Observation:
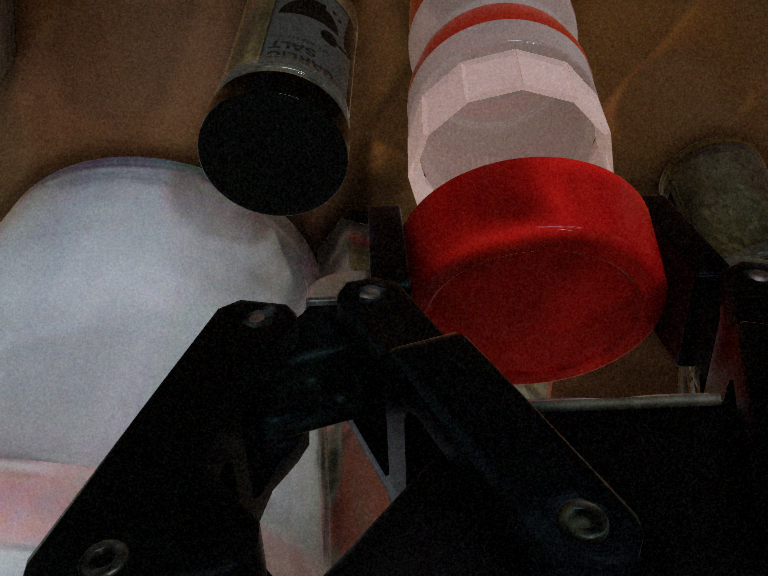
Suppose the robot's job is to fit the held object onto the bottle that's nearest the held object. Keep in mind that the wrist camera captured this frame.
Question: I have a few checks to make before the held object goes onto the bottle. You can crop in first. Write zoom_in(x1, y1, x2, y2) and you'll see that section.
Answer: zoom_in(290, 70, 760, 540)
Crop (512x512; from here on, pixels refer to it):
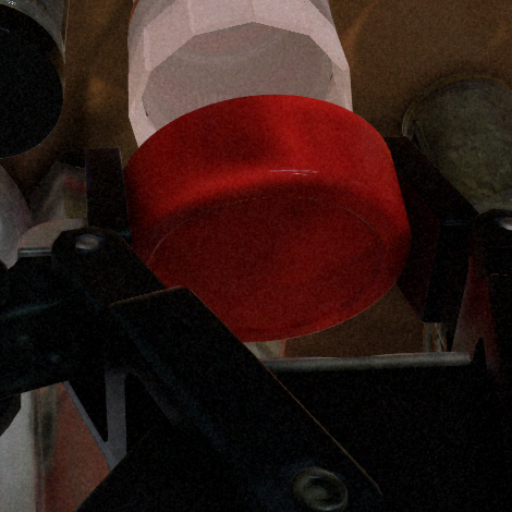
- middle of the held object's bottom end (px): x=252, y=194
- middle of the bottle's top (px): x=240, y=116
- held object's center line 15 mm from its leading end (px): x=260, y=254
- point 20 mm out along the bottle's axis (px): x=250, y=176
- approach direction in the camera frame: [0.02, -0.71, 0.70]
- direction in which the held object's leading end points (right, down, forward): [0.01, -0.79, 0.62]
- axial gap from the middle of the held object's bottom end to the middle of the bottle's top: 2.12 cm
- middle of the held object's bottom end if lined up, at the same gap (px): x=251, y=180
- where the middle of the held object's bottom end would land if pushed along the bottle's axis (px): x=241, y=130
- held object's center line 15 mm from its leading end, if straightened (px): x=261, y=248
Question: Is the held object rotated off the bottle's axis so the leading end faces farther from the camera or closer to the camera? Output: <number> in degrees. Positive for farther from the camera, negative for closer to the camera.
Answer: -7
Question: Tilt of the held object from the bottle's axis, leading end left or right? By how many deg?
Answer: right, 1°
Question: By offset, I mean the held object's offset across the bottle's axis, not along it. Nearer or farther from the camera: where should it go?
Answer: nearer
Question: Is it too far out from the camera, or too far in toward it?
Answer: Too far out from the camera, 3.9 mm.
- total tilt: 7°
